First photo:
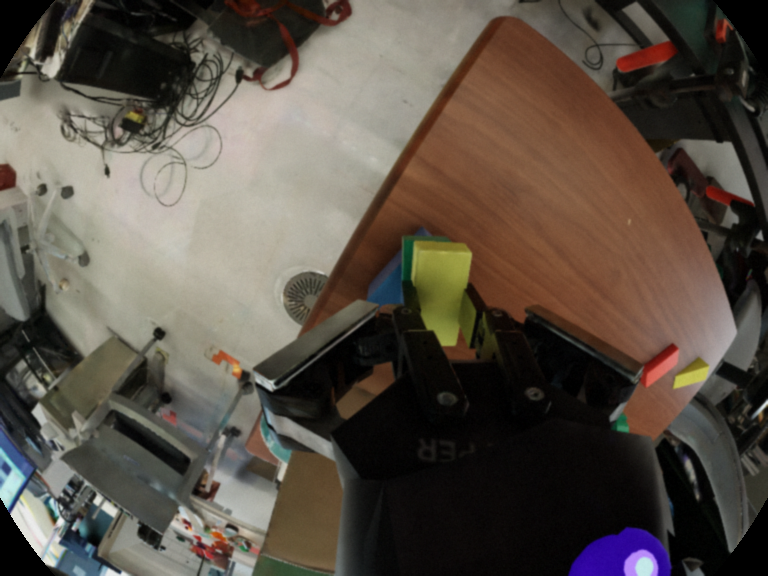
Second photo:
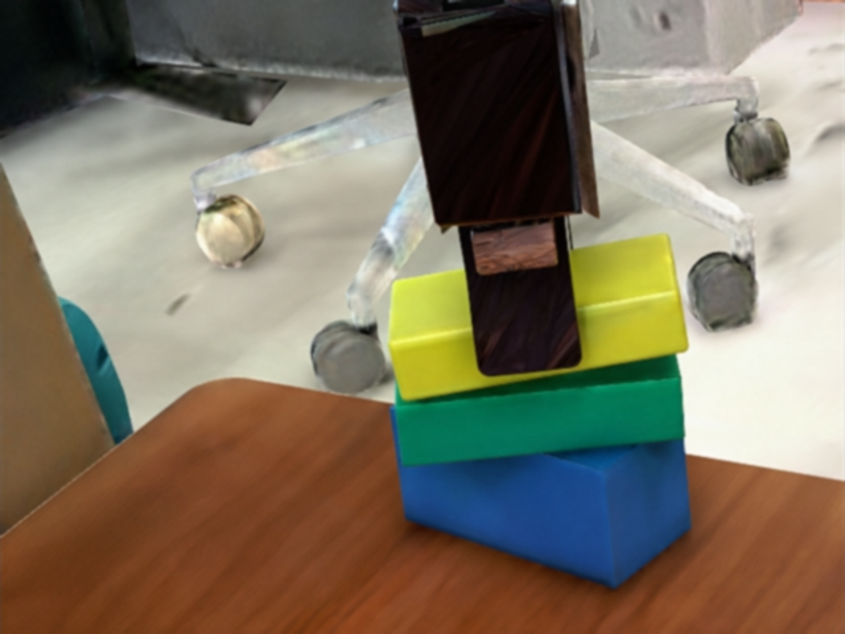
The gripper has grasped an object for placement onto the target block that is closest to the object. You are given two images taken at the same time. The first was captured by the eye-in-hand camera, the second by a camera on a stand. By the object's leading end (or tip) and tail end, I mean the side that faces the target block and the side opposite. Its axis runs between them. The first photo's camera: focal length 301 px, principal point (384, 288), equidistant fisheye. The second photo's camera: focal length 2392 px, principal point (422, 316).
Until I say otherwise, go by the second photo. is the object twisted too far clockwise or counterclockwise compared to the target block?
clockwise
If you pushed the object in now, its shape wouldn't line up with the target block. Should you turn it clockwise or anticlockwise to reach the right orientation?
Turn it anticlockwise.
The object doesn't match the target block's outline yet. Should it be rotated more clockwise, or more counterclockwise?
It should be rotated more counterclockwise.
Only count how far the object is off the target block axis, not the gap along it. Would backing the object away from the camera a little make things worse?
No
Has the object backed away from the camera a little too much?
No
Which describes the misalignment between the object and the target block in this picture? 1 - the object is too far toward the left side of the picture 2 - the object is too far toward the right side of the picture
2
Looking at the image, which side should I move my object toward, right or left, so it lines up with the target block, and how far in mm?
Left, 2 mm
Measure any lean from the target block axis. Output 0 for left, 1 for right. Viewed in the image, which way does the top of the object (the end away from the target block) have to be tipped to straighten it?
1
